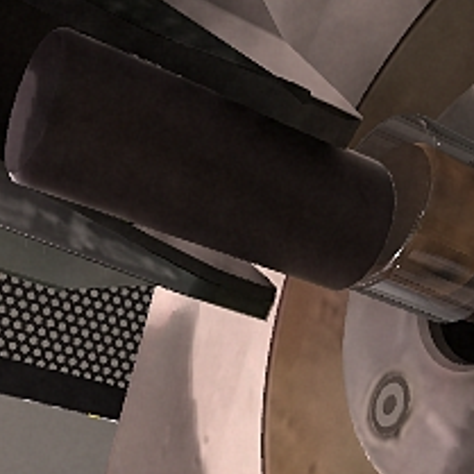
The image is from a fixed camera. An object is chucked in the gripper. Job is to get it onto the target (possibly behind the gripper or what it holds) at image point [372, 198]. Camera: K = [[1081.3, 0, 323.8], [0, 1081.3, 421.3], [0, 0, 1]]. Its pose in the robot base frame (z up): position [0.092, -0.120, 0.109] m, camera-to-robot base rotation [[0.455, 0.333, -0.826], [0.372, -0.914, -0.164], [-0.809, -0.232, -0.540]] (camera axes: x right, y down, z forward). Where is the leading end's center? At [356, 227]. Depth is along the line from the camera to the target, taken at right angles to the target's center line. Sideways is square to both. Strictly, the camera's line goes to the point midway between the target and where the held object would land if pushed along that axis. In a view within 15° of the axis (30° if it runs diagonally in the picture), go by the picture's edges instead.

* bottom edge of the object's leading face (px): [331, 290]
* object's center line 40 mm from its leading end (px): [73, 118]
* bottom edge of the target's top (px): [337, 283]
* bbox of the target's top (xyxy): [319, 110, 433, 286]
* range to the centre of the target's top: 14.7 cm
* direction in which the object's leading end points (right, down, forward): [0.82, 0.21, 0.53]
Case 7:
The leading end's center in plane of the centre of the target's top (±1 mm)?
yes
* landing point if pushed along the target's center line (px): [359, 229]
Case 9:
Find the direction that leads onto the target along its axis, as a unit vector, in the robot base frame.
[0.00, 0.00, -1.00]
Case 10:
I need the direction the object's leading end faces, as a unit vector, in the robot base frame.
[0.00, 0.02, -1.00]
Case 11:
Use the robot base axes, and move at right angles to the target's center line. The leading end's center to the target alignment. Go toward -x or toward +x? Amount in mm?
+x, 0.3 mm
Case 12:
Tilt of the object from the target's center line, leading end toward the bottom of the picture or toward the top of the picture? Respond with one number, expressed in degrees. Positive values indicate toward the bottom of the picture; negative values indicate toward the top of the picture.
-1.3
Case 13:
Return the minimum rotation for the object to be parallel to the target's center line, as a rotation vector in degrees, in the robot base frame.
[-1, 0, 0]
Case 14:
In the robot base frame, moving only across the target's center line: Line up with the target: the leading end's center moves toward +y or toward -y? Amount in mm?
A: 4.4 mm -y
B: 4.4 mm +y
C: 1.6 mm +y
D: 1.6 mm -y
B
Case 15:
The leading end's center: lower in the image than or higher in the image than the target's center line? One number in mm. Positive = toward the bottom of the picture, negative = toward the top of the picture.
4.4
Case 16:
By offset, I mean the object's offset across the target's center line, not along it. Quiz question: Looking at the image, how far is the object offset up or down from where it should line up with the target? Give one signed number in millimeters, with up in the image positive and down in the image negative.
-4.4 mm
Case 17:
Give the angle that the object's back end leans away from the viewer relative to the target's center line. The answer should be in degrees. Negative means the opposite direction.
0.0
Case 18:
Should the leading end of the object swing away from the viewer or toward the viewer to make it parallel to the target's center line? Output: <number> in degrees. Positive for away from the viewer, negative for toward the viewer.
0.0
